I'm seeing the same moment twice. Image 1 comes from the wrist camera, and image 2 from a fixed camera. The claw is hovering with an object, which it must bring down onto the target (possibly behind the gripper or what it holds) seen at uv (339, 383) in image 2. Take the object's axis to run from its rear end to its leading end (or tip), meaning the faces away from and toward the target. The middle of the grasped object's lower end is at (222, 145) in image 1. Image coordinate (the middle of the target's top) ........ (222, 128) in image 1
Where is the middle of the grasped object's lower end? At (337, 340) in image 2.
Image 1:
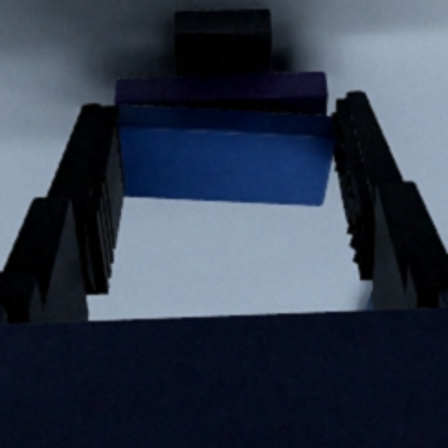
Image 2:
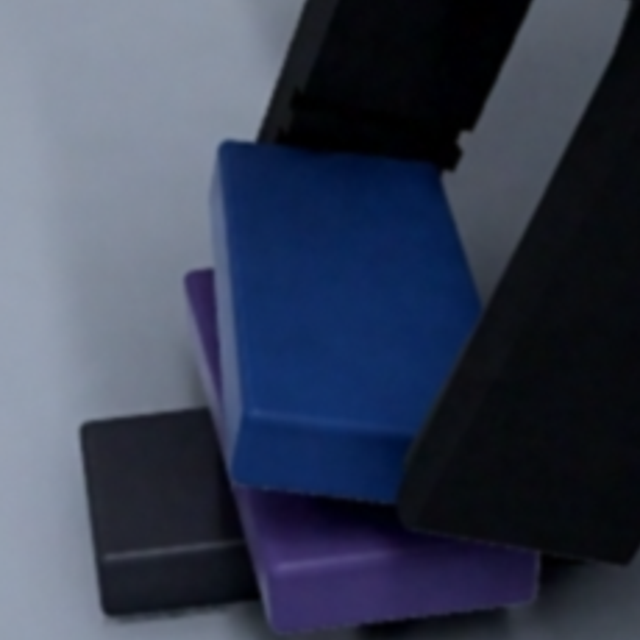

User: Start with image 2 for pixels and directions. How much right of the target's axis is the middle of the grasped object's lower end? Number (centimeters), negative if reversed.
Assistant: 0.0
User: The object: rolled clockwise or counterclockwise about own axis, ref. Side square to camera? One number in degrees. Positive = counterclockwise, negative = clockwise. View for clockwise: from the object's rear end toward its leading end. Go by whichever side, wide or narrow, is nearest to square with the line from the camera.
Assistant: 13
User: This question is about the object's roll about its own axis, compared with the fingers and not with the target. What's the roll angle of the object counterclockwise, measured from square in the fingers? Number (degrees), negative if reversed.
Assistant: -7
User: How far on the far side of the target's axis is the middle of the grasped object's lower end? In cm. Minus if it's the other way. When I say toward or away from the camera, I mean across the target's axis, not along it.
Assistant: 0.0
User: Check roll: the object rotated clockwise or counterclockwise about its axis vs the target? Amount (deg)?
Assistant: Clockwise, 7°
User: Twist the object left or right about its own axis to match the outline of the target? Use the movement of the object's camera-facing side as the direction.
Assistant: Right
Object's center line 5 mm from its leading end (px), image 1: (222, 162)
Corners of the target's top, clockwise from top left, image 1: (111, 102), (330, 94), (325, 153), (124, 159)
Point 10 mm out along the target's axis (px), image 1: (223, 168)
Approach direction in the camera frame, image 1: [0.00, -0.77, 0.64]
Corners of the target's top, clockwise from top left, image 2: (179, 267), (394, 237), (548, 536), (266, 573)
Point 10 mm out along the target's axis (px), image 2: (336, 280)
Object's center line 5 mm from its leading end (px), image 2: (349, 287)
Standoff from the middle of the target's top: 0.4 cm
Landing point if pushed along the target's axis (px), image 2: (338, 383)
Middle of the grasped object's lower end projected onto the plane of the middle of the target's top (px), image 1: (222, 128)
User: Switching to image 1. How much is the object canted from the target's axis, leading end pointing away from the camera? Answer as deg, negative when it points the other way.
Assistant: 13
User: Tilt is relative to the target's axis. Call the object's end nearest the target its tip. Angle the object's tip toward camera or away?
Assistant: toward
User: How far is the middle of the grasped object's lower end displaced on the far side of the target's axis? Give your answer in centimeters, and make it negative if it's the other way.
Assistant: 0.0
